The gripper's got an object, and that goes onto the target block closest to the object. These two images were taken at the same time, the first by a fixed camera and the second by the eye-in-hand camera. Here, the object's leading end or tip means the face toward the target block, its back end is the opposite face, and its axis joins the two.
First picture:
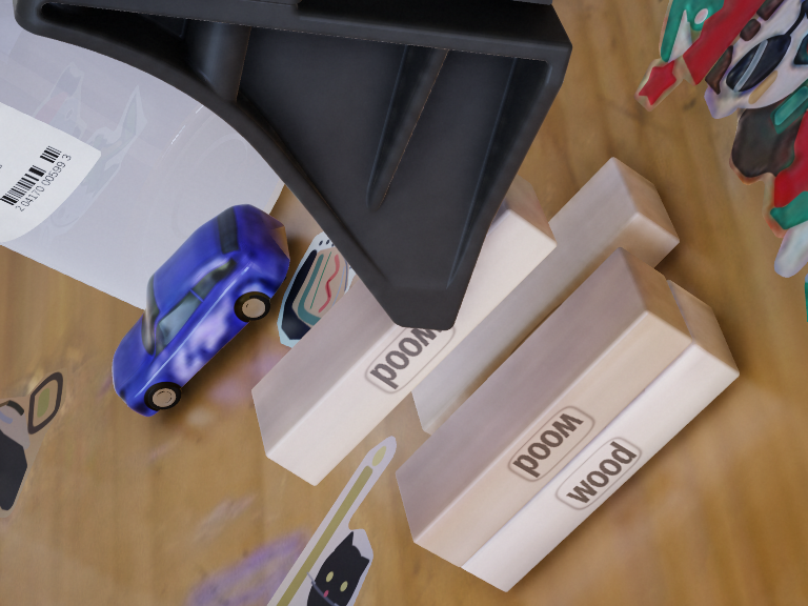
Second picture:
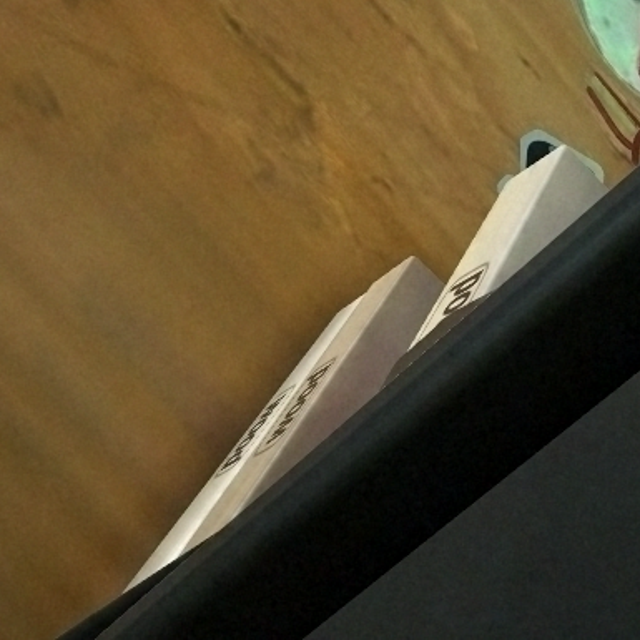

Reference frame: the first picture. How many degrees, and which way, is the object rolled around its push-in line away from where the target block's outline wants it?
2° counterclockwise.
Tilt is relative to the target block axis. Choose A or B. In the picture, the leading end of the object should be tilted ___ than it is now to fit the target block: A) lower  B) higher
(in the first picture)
B
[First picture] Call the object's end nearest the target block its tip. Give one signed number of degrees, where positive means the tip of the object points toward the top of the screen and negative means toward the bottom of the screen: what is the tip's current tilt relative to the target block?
-2
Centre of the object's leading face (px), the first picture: [424, 336]
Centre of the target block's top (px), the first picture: [514, 394]
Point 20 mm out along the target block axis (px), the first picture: [447, 353]
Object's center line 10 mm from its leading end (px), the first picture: [389, 313]
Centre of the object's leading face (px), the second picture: [474, 391]
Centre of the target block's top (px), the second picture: [372, 440]
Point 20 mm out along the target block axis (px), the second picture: [445, 403]
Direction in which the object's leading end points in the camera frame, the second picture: [-0.62, 0.35, 0.70]
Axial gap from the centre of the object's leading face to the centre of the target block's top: 27.0 mm
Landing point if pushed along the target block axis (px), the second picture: [372, 443]
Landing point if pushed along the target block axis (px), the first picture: [515, 392]
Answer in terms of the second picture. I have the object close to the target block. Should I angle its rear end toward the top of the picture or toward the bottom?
Top
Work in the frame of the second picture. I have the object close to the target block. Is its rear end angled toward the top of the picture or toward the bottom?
Bottom
